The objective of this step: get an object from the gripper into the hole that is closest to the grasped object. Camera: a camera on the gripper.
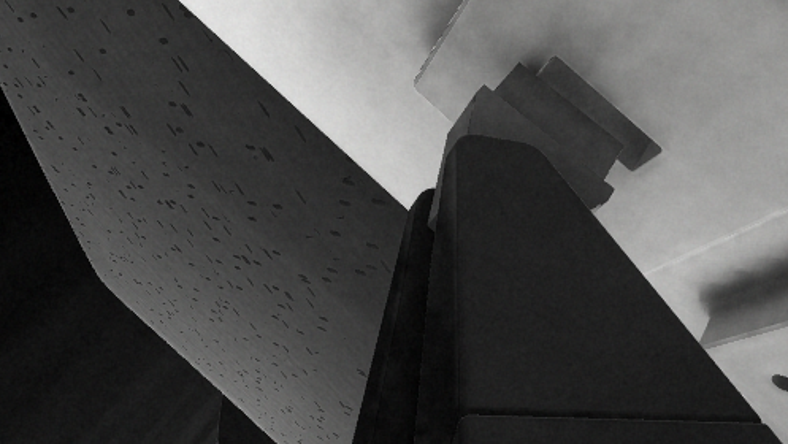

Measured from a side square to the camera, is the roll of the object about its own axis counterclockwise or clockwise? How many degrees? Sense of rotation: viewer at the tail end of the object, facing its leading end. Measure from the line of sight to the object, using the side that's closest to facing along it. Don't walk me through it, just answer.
4° clockwise

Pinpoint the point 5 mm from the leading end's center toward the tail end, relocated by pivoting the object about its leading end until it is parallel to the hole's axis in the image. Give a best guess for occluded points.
(542, 137)

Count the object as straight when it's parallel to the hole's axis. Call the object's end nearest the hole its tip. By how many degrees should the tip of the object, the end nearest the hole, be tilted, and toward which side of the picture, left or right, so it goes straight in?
2° to the right

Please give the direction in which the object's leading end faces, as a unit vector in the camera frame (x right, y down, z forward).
[0.51, -0.53, 0.68]

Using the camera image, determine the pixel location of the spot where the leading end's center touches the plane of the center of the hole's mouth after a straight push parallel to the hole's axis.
(565, 109)

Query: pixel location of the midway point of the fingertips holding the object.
(476, 177)

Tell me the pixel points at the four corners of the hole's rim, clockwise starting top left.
(554, 55), (662, 150), (630, 172), (529, 82)

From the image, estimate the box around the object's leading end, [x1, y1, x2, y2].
[498, 62, 624, 169]

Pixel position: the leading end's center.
(559, 116)

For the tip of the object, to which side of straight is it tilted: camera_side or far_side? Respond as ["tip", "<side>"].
["tip", "far_side"]

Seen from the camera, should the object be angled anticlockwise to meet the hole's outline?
No

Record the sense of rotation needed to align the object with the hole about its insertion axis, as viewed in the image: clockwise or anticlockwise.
clockwise

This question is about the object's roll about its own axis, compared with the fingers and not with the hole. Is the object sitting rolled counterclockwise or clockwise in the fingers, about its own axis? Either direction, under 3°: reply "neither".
neither

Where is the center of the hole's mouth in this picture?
(593, 114)

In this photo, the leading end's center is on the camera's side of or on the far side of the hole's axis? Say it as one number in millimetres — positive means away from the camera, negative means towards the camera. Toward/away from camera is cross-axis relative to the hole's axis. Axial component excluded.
+2.6
